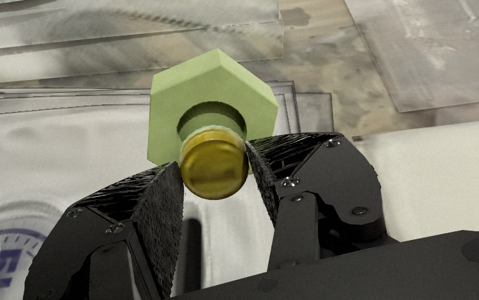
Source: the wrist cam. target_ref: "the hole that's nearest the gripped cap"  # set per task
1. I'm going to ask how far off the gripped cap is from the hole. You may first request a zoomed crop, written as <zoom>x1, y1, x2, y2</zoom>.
<zoom>140, 70, 270, 200</zoom>
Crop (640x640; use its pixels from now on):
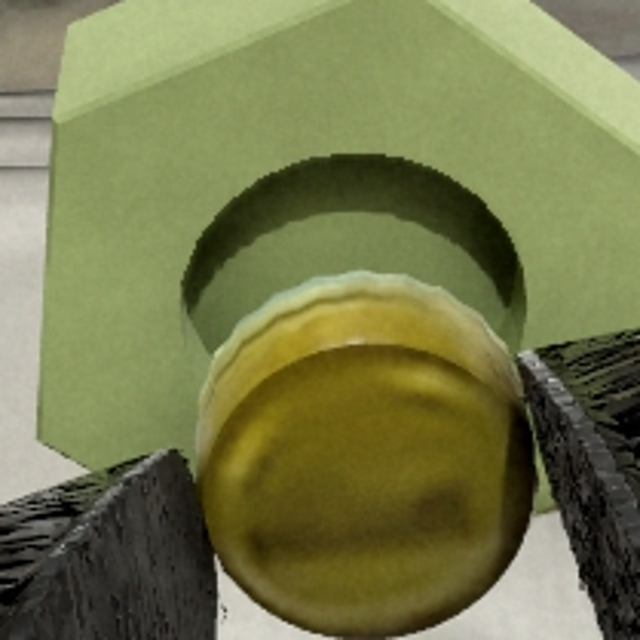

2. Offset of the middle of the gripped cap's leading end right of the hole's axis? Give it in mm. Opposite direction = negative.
0

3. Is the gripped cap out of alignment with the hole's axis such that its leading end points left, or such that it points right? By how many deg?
0 deg

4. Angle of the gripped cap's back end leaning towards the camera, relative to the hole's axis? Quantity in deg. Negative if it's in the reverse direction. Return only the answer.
6

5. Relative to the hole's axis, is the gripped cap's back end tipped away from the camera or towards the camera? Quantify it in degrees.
Towards, 6 deg

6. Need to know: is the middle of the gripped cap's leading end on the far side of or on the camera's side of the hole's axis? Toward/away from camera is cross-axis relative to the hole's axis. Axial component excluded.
Far side

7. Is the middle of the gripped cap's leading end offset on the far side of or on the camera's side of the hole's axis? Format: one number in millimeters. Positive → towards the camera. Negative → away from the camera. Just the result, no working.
-2
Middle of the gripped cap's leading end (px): (362, 425)
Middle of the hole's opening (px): (354, 313)
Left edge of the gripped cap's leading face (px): (197, 444)
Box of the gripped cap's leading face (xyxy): [195, 269, 527, 571]
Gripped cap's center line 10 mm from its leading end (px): (367, 477)
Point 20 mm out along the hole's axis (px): (367, 425)
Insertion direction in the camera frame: [-0.11, -0.50, 0.86]
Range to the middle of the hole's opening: 19.5 cm

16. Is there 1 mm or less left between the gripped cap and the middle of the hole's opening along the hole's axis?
No
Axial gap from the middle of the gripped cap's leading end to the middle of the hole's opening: 17 mm
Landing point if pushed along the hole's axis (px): (351, 329)
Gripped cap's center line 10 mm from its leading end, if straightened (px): (369, 488)
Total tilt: 6 deg
